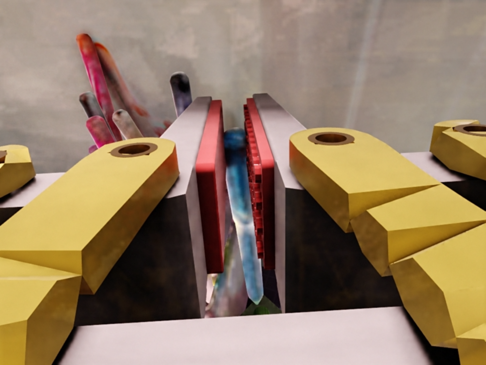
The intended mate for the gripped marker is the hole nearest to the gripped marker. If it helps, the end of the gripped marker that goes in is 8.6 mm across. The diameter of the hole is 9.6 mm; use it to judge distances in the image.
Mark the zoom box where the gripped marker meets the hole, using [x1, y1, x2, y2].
[200, 260, 300, 360]
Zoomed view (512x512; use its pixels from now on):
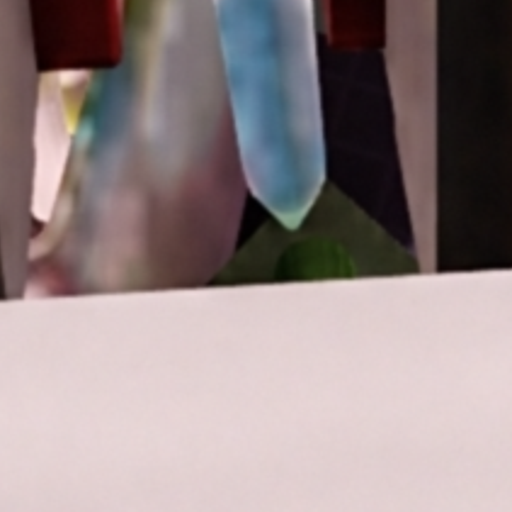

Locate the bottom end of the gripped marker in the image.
(292, 222)

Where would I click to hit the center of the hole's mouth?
(315, 279)

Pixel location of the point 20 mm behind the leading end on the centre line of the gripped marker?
(282, 148)

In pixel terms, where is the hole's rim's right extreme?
(357, 272)

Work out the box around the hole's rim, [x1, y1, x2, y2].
[273, 237, 357, 322]

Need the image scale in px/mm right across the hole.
8.7

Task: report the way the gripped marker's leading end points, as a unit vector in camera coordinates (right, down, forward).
[0.08, 0.65, 0.76]

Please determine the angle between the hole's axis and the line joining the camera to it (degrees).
19

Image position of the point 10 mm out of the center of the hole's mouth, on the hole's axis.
(311, 247)

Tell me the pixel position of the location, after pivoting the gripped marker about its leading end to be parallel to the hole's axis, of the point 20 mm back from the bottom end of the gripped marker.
(281, 152)

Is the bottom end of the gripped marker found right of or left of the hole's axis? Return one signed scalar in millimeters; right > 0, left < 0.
-2

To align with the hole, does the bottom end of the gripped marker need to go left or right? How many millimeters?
2 mm right

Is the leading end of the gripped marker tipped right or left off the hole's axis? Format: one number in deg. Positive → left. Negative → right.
+1

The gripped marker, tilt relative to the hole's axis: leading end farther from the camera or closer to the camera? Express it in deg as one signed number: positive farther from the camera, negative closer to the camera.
-1

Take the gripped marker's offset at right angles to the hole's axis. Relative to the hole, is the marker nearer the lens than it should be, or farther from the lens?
Farther

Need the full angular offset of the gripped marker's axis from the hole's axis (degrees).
1
